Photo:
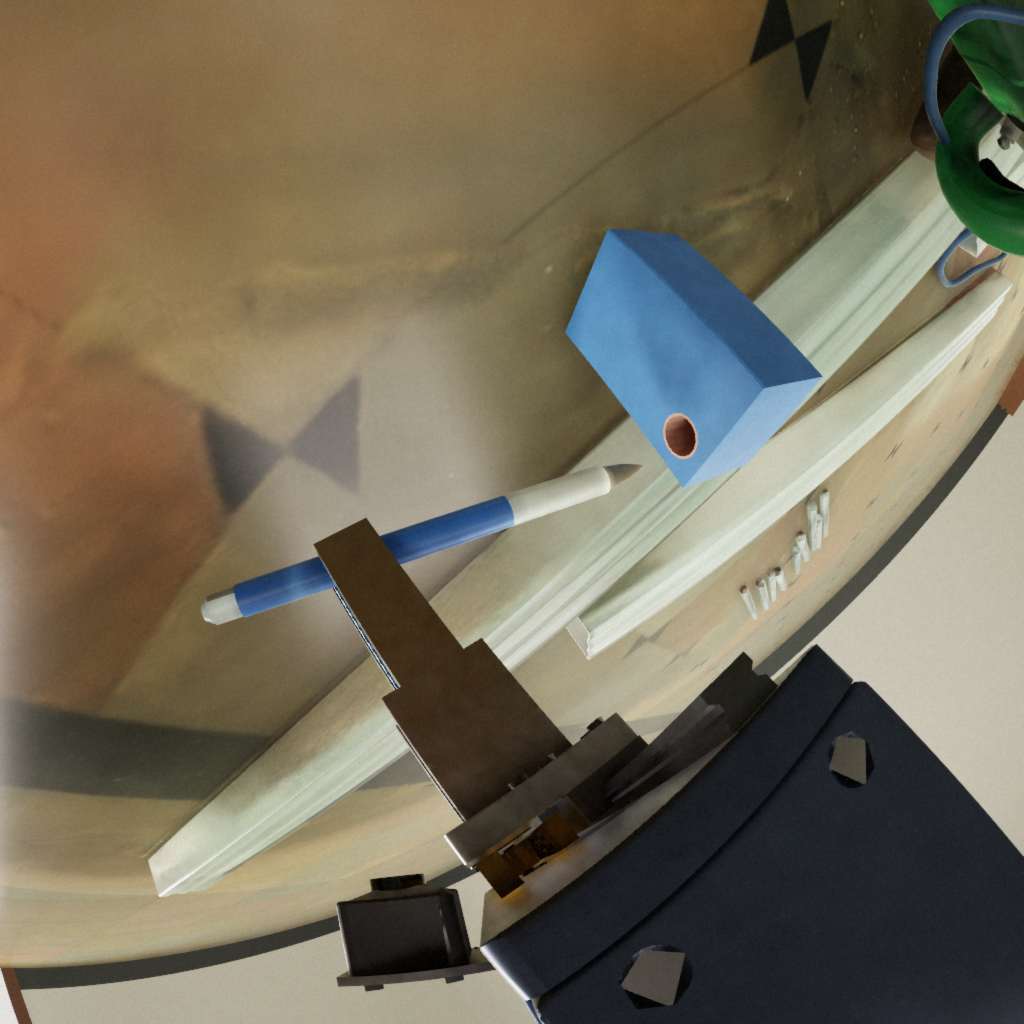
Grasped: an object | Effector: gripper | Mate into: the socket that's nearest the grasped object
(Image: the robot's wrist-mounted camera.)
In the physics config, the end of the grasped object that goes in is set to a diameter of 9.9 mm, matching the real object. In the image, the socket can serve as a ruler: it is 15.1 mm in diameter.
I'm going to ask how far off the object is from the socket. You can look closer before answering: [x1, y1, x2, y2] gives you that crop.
[550, 330, 750, 530]
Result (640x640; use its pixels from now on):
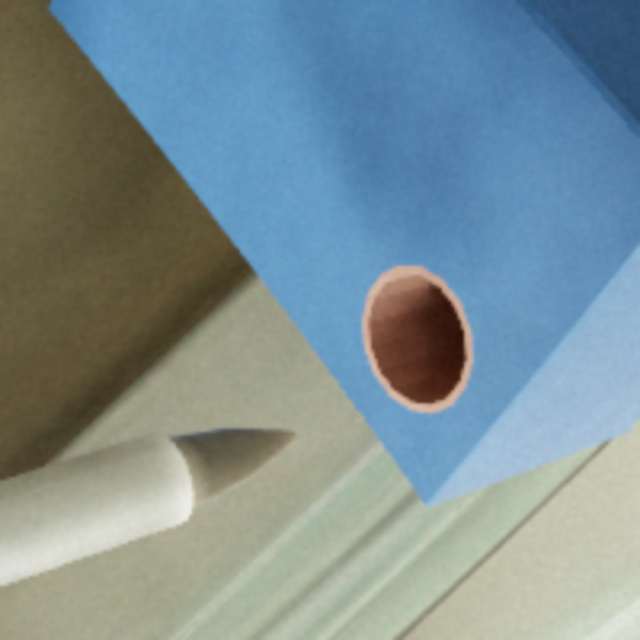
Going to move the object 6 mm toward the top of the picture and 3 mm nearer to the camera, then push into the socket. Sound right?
No. Swing the object's tail end 8° nearer to the camera, pivoting on its leading end. Then make that move, and guide it straight in.
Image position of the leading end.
(294, 435)
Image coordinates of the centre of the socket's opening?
(416, 339)
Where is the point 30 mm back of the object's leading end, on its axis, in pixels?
(59, 514)
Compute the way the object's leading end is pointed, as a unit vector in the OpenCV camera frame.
[0.90, -0.30, 0.32]
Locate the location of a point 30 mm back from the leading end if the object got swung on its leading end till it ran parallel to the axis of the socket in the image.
(76, 502)
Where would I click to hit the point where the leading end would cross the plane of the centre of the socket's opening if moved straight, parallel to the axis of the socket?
(413, 398)
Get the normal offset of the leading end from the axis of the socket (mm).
7 mm
